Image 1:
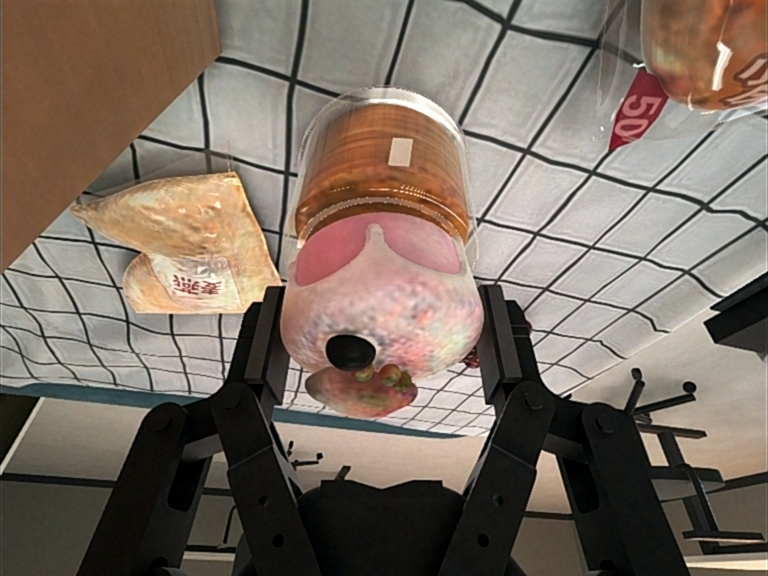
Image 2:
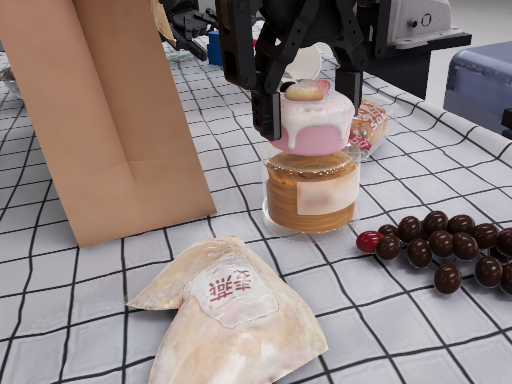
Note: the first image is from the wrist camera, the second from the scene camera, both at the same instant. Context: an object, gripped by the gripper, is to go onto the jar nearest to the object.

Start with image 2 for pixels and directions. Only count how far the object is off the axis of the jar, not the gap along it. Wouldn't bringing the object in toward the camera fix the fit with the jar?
Yes
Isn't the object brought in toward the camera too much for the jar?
No
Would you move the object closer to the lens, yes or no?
Yes
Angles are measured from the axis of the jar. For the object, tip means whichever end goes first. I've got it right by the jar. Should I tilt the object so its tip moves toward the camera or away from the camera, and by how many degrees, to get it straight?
Tip away from the camera, 3°
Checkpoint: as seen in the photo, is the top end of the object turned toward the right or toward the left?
right
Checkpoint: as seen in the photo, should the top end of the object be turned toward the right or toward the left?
left
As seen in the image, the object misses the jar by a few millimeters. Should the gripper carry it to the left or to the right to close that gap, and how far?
To the right, 2.2 mm
